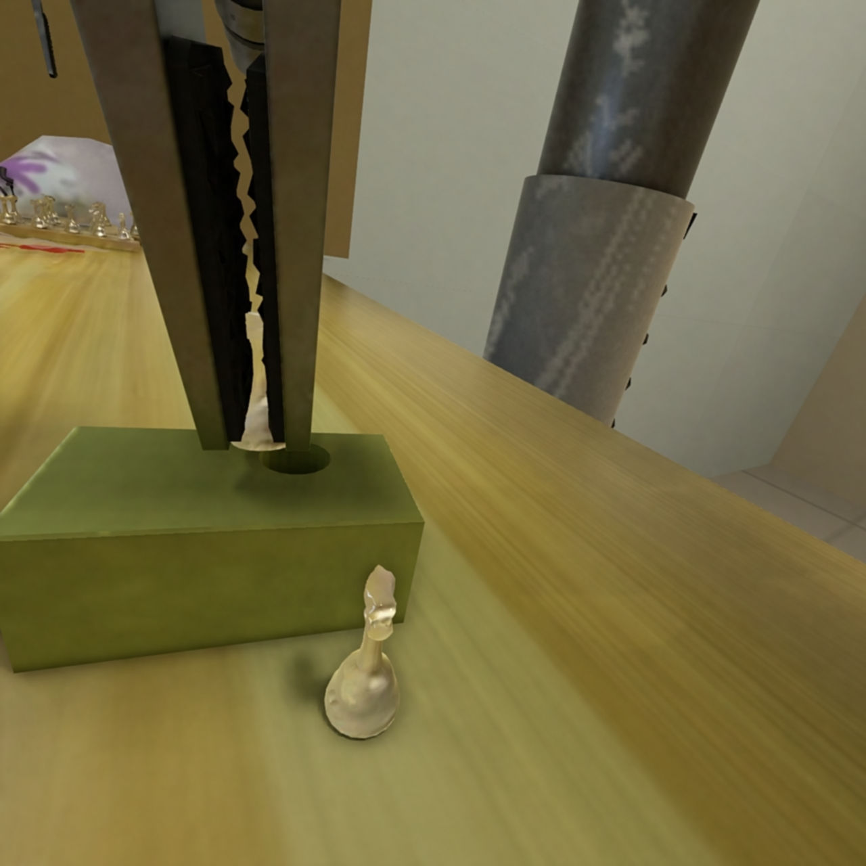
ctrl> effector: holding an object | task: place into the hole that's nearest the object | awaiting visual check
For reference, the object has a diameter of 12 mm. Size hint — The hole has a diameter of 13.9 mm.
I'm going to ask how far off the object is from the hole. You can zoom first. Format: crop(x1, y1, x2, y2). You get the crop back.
crop(80, 260, 350, 530)
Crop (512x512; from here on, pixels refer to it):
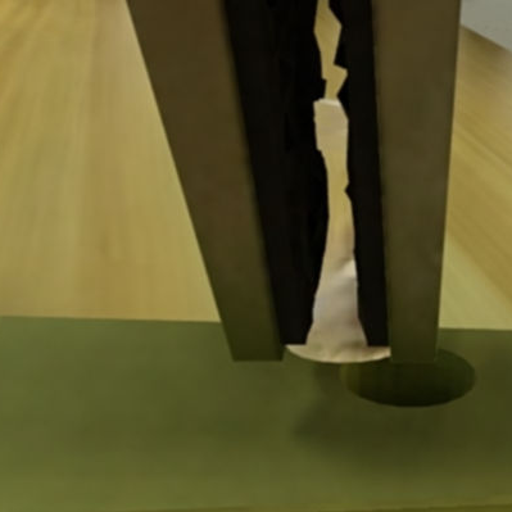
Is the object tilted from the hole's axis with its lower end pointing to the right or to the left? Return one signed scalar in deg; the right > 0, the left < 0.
3
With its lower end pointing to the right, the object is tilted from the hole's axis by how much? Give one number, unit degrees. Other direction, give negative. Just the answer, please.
3
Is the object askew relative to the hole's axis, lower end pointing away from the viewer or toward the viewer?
toward
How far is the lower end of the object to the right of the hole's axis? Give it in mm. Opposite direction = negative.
-6
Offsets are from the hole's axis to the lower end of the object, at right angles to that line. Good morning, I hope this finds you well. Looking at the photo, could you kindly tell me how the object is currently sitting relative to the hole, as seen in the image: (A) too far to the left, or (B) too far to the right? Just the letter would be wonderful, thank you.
A
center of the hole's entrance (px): x=409, y=373
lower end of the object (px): x=349, y=340
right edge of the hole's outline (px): x=476, y=375
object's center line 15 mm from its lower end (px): x=345, y=196
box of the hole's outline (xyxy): [339, 343, 476, 407]
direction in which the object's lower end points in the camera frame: [-0.09, 0.94, 0.33]
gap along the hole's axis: 4 mm
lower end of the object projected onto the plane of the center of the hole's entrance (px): x=349, y=370
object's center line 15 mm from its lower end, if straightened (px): x=354, y=201
